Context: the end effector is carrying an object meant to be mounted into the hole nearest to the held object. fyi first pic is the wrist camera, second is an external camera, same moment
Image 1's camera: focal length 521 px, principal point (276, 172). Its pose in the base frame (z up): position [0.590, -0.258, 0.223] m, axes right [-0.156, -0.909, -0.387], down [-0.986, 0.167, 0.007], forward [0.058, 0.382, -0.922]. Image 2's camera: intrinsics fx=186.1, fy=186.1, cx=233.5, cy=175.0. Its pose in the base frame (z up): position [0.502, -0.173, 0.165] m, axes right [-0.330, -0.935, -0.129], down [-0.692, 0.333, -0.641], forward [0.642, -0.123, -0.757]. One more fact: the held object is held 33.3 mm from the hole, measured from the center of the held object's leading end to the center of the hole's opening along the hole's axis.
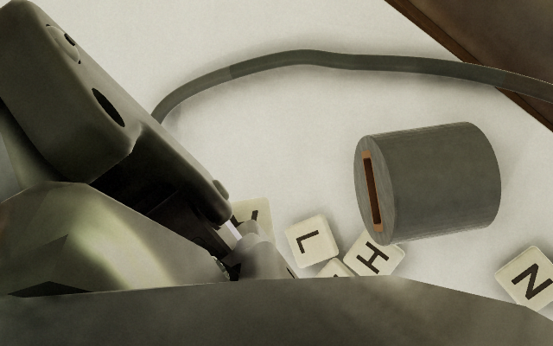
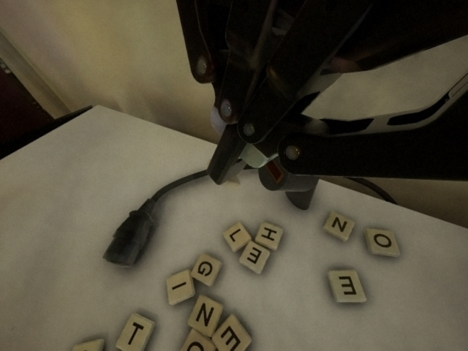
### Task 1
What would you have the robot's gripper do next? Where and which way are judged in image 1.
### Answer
Tilt the object's tail end 14° away from the viewer, pivoting on its leading end. Move the object 6 mm toward the top of the picture and 7 mm toward the viewer. Then guide it straight in.
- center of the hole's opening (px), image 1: (372, 190)
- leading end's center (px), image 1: (271, 225)
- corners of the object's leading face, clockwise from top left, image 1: (264, 197), (269, 195), (279, 255), (273, 255)
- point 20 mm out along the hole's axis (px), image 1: (312, 200)
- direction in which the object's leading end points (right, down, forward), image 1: [0.91, -0.12, 0.39]
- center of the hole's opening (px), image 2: (272, 167)
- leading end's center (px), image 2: (234, 177)
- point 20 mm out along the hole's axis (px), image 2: (251, 165)
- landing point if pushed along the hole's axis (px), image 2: (271, 179)
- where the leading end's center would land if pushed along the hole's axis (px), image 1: (368, 209)
